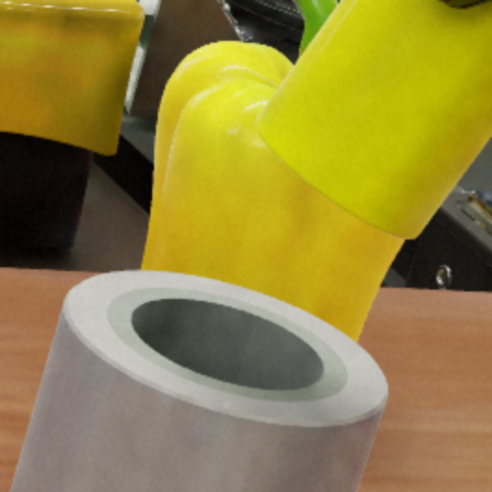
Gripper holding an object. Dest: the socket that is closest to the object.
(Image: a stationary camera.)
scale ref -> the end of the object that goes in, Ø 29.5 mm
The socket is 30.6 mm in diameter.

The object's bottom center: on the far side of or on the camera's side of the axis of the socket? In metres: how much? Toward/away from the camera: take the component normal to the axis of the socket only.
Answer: camera's side, 0.0072 m
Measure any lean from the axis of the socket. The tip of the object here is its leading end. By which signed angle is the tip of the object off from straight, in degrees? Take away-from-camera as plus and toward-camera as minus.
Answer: -6°
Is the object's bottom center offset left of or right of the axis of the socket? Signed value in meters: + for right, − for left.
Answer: 0.0081
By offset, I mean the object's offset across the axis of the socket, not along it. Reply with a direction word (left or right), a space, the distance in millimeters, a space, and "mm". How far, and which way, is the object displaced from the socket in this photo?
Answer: right 8.1 mm
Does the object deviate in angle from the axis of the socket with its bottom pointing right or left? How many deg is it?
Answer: left, 18°
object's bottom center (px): (335, 179)
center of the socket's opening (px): (227, 343)
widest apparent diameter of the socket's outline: 200 px
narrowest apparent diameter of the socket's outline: 73 px
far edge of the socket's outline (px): (239, 309)
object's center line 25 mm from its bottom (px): (434, 42)
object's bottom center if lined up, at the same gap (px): (287, 148)
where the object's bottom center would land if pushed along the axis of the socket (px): (274, 376)
